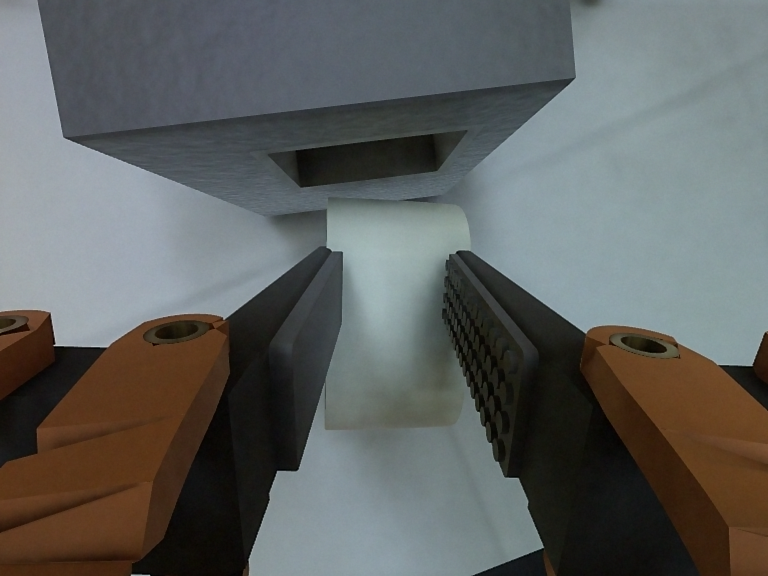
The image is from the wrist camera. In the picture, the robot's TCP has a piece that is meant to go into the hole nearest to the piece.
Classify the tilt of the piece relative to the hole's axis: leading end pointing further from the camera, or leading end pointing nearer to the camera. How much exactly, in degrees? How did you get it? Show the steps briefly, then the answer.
If it were straight, the piece would be seen about 82° from end-on
It's seen about 82° from end-on
Its tail end leans 82 - 82 = 0°
=> 0°
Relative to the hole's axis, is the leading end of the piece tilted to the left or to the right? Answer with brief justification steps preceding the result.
Leading end at x=391, y=201
50 mm back along its center line: x=387, y=350
If it were straight, that would be at x=409, y=349
The difference has a component of 22.2 px to the left
At about 2.94 px/mm, that's 22.2 / 2.94 = 7.6 mm
Its tail end leans asin(7.6 / 50) = 9° that way, so its leading end points to the right
=> Right
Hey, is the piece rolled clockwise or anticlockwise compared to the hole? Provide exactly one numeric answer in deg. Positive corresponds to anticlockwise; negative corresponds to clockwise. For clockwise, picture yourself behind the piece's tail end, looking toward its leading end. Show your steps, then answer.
Across its leading end, its midline runs from x=326, y=197 to x=453, y=204
Matched to the hole, that would run from x=327, y=199 to x=455, y=203
So it's rolled about 7° clockwise
=> -7
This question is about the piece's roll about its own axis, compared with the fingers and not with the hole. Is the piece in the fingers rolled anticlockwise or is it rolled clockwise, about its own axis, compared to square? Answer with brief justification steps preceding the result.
Across its leading end, its midline runs from x=326, y=197 to x=453, y=204
Square in the fingers, that would run from x=327, y=199 to x=455, y=202
So it's rolled about 9° clockwise
=> Clockwise
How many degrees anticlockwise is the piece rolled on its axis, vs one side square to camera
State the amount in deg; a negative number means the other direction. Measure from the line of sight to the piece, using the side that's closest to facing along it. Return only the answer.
-10
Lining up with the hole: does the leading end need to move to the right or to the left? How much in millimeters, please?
5.3 mm left
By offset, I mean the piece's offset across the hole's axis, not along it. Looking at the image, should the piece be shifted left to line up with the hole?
Yes
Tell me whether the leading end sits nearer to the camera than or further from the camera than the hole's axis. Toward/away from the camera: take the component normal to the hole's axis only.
Further
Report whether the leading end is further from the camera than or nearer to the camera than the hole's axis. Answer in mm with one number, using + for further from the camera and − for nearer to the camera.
24.8
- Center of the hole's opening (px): x=368, y=164
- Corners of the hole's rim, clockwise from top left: x=265, y=153, x=469, y=129, x=437, y=171, x=300, y=188
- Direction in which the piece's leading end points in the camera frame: [0.03, -1.00, -0.09]
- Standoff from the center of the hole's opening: 6.8 mm
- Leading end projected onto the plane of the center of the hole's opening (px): x=389, y=180
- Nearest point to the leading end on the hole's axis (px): x=372, y=190
